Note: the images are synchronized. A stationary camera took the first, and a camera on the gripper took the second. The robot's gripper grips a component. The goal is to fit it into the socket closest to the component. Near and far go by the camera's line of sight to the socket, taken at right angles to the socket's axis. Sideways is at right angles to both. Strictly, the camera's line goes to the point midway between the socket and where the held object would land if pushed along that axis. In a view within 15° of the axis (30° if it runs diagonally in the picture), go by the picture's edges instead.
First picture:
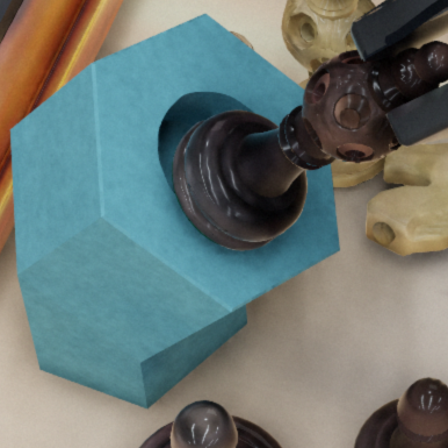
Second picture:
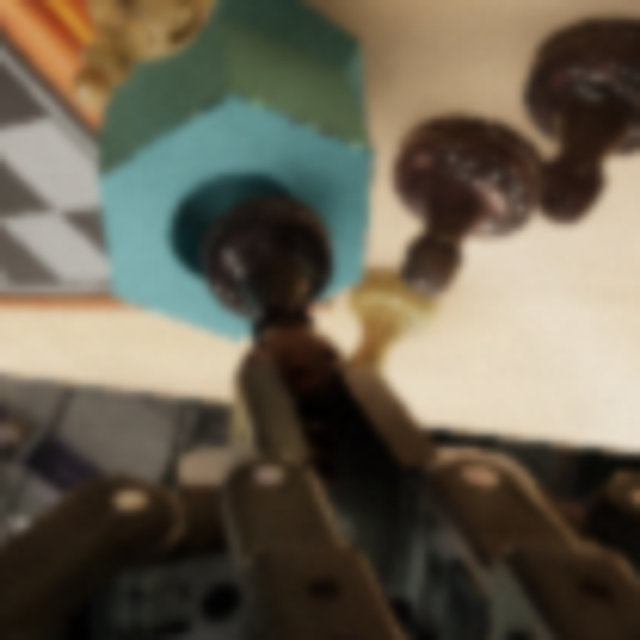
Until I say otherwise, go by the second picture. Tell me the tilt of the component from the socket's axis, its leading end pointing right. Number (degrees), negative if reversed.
-0.9
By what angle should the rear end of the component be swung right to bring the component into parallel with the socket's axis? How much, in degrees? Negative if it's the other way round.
-0.9
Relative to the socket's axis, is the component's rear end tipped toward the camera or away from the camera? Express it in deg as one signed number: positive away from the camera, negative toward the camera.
-1.4
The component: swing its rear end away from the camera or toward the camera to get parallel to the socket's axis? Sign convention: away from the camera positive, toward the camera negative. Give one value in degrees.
1.4
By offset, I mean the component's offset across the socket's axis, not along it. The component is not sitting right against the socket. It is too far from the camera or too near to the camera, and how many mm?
Too far from the camera, by 4.3 mm.
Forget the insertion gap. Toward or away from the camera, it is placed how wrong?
Too far away from the camera
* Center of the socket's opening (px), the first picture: (219, 157)
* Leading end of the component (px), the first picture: (228, 185)
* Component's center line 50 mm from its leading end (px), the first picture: (382, 91)
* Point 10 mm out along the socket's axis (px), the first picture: (246, 139)
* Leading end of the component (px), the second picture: (265, 249)
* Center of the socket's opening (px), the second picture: (235, 231)
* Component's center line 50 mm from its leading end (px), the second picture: (297, 411)
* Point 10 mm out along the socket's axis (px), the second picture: (239, 259)
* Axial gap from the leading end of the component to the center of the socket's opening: 2.4 mm
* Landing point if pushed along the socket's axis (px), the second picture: (263, 243)
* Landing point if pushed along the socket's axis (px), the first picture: (221, 189)
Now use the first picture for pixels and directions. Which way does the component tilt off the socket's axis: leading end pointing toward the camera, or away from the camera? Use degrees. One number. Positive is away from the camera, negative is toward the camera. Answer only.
-1.4
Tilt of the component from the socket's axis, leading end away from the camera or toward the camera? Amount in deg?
Toward, 1.4°
